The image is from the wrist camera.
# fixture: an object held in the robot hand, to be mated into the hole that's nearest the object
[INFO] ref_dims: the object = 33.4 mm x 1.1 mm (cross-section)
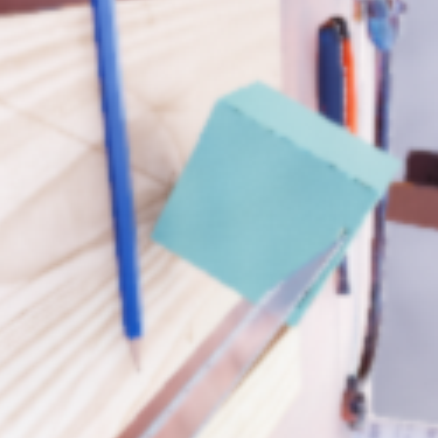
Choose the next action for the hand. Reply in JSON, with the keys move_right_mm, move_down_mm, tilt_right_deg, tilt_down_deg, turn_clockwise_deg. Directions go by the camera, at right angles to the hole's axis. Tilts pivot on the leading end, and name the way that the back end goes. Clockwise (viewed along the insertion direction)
{"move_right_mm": 3.9, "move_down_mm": 2.2, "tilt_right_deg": 0, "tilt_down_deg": 1, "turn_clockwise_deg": -22}
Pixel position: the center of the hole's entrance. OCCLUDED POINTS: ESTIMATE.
[320, 268]
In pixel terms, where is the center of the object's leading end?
[306, 264]
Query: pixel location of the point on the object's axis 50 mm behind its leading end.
[263, 317]
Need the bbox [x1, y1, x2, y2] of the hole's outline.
[294, 225, 349, 308]
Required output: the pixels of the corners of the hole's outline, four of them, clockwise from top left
[344, 225], [349, 228], [298, 308], [294, 305]
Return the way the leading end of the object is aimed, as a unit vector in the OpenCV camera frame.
[0.41, -0.34, 0.84]
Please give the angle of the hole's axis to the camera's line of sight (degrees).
23.0 degrees
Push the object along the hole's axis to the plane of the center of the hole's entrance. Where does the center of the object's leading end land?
[309, 260]
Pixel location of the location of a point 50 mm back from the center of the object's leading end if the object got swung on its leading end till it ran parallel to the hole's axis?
[263, 319]
